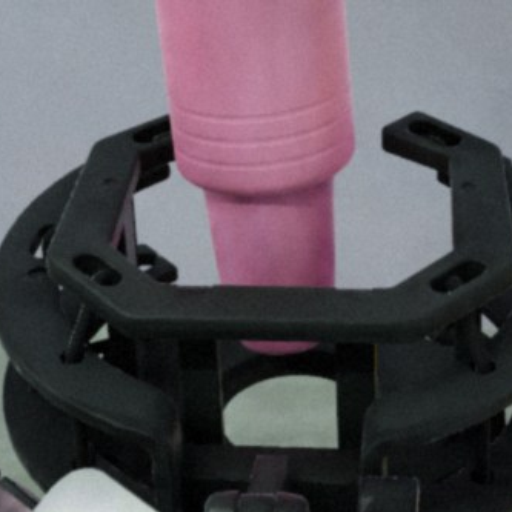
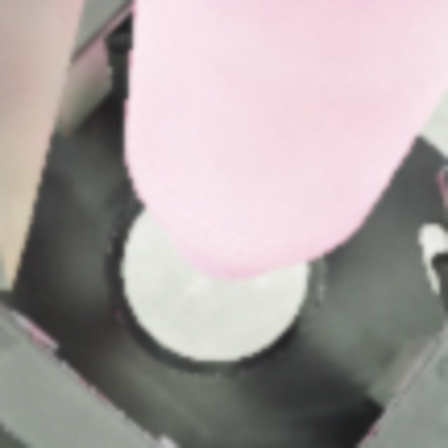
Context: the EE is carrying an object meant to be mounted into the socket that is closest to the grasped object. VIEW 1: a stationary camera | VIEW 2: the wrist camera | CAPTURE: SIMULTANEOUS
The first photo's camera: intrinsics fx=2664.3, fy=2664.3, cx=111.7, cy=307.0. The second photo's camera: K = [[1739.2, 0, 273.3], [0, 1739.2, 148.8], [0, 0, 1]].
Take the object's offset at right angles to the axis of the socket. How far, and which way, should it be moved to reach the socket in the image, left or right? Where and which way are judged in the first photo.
1 mm right
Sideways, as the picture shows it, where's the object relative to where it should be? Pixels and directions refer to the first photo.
Too far left
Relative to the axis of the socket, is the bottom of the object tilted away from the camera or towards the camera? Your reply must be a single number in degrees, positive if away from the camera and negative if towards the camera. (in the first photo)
-10
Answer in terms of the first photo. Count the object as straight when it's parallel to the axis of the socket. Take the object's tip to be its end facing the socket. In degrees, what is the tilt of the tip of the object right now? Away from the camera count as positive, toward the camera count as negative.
-10°
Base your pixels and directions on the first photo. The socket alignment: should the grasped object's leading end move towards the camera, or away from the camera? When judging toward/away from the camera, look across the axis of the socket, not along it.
towards
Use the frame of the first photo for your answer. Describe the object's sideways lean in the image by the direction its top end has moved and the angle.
Left, 4°
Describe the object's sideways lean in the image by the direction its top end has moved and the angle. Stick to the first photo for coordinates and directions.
Left, 4°
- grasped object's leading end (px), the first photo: [283, 337]
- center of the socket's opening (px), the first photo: [293, 401]
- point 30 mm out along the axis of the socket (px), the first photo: [290, 267]
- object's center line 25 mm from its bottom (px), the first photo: [271, 212]
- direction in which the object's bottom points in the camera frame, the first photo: [0.12, 0.90, 0.43]
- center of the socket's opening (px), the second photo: [214, 266]
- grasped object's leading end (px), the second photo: [229, 225]
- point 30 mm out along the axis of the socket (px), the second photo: [224, 247]
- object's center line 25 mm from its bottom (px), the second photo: [247, 171]
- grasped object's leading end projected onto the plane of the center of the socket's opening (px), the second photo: [224, 234]
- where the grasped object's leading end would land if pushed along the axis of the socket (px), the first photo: [285, 385]
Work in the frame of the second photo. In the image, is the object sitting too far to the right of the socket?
Yes
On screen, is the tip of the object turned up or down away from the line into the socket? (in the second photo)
down
